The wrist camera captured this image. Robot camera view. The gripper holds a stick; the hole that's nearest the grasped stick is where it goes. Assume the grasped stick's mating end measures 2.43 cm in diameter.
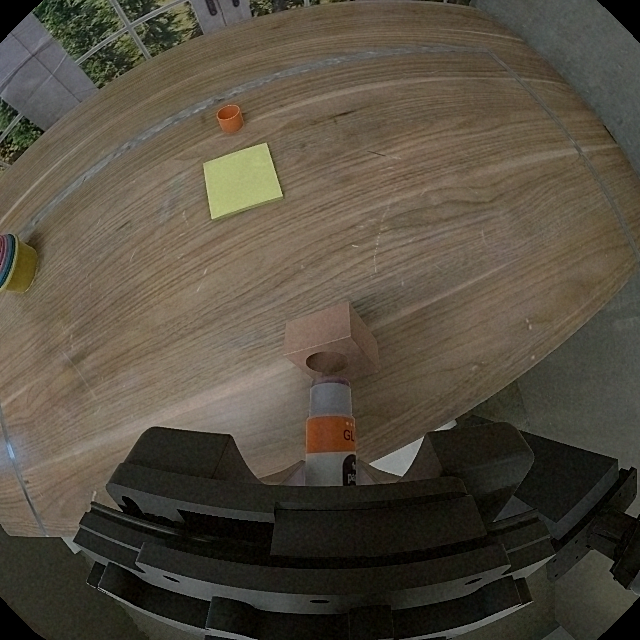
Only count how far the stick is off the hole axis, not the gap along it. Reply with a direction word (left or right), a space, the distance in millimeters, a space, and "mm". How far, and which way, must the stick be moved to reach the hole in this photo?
left 2 mm

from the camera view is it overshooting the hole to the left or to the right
to the right

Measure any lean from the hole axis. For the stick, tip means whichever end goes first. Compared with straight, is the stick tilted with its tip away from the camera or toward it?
It's tilted with its tip toward the camera.

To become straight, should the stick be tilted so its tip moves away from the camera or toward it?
It should be tilted so its tip moves away from the camera.

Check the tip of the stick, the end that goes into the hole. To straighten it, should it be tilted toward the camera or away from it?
Away from it
